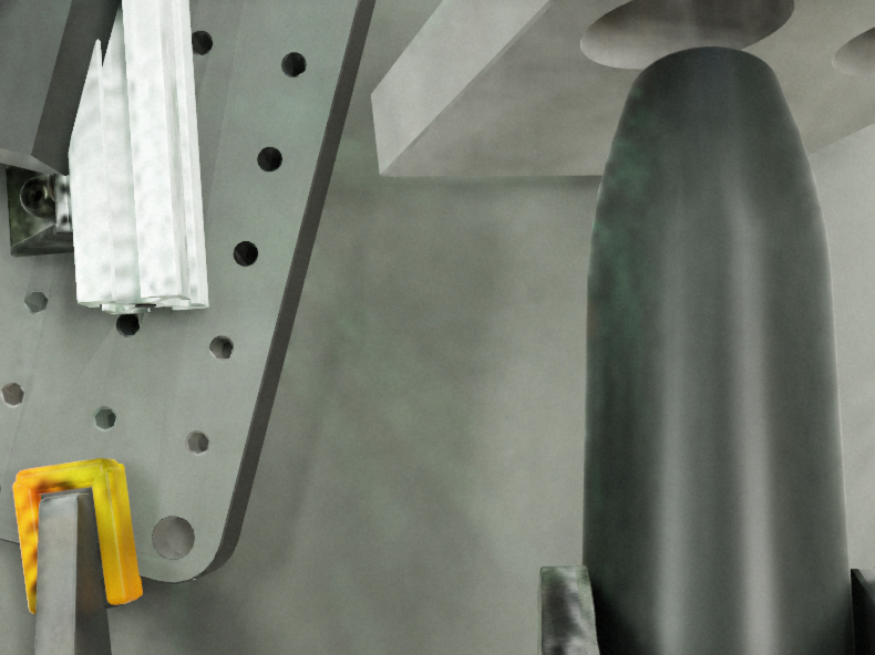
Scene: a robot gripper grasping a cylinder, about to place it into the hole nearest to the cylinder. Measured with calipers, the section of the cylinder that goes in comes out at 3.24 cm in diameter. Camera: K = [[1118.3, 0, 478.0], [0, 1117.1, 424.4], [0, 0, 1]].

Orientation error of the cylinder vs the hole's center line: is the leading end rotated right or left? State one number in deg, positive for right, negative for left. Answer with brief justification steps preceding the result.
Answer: Leading end at [702, 85]
50 mm back along its center line: [708, 357]
If it were straight, that would be at [738, 373]
The difference has a component of 27.1 px left
At about 6.23 px/mm, that's 27.1 / 6.23 = 4.3 mm
Its tail end leans asin(4.3 / 50) = 5° that way, so its leading end points right
Answer: 5
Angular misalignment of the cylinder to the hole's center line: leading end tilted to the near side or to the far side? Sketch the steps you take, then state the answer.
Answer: If it were straight, the cylinder would be seen about 72° from end-on
It's seen about 56° from end-on
Its tail end leans 72 - 56 = 16° to the near side, so its leading end points to the far side
Answer: far side
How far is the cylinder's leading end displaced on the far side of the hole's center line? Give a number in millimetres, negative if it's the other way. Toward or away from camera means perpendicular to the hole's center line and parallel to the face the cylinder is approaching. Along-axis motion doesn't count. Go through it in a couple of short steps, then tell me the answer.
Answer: Leading end at [702, 85], hole at [685, 28]
Gap along the axis ≈ 8.5 mm
Pushed straight in, it lands at [696, 37]
Its miss has a component of 10.7 px to the far side
Scale that way ≈ 2.13 px/mm
Offset = 10.7 / 2.13 = 5.0 mm
Answer: 5.0
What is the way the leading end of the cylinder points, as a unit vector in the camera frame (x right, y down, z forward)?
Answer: [0.04, -0.95, 0.30]
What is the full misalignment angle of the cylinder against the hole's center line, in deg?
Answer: 17 degrees
